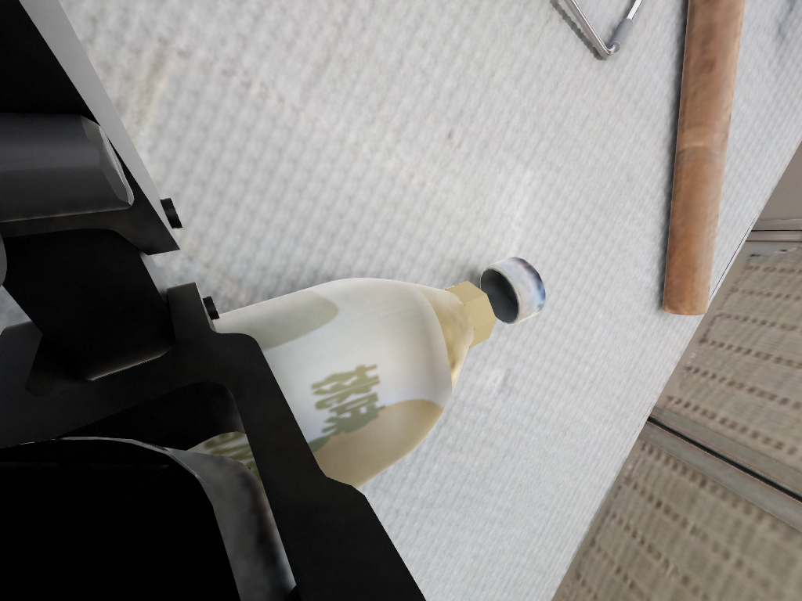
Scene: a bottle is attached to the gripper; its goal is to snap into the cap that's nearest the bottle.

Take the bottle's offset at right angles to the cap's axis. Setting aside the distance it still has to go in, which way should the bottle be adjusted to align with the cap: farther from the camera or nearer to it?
Farther
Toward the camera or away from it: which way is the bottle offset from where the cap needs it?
Toward
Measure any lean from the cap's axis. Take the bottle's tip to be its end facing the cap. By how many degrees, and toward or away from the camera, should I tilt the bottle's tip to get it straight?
15 degrees, toward the camera.
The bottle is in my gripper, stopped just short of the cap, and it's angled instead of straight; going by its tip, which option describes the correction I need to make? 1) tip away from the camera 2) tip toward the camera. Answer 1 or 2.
2
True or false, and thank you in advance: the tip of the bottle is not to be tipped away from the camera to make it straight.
True
